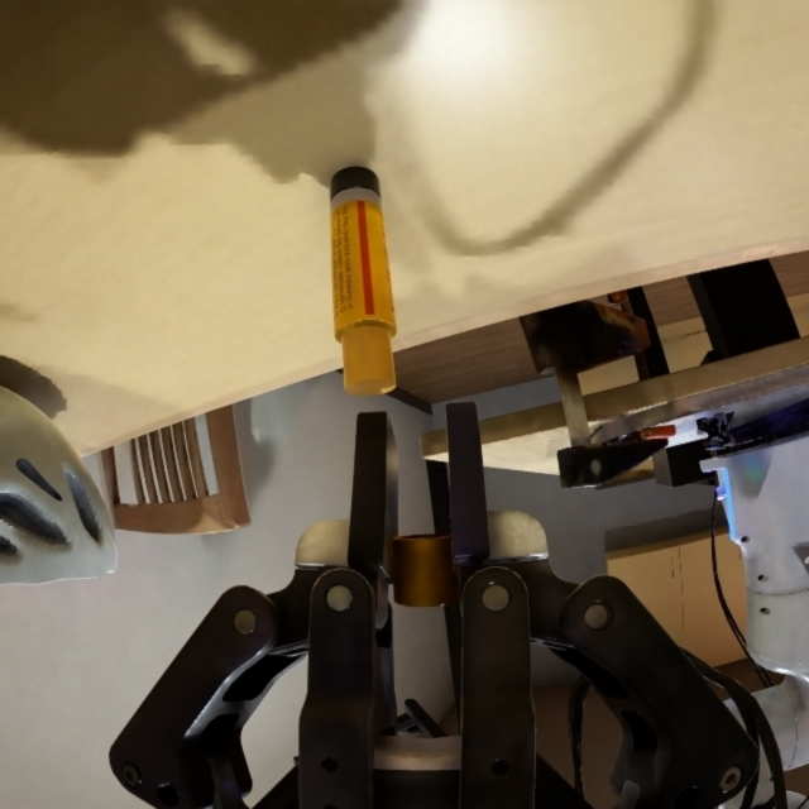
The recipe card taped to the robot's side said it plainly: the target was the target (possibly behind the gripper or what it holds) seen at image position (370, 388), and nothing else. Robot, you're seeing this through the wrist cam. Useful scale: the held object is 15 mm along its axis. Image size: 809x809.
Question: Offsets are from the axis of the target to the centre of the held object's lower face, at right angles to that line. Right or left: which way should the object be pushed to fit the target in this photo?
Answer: It should be pushed to the left.

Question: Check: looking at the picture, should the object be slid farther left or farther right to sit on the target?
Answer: Farther left

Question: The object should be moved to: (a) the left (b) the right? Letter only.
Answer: a

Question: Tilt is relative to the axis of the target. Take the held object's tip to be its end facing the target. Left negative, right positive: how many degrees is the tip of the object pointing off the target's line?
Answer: 4°

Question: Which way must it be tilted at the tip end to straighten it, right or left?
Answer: left

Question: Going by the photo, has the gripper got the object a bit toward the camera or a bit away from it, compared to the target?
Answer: A bit away from the camera, 7.9 mm.

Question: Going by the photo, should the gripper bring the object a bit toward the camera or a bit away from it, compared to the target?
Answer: A bit toward the camera, 7.9 mm.
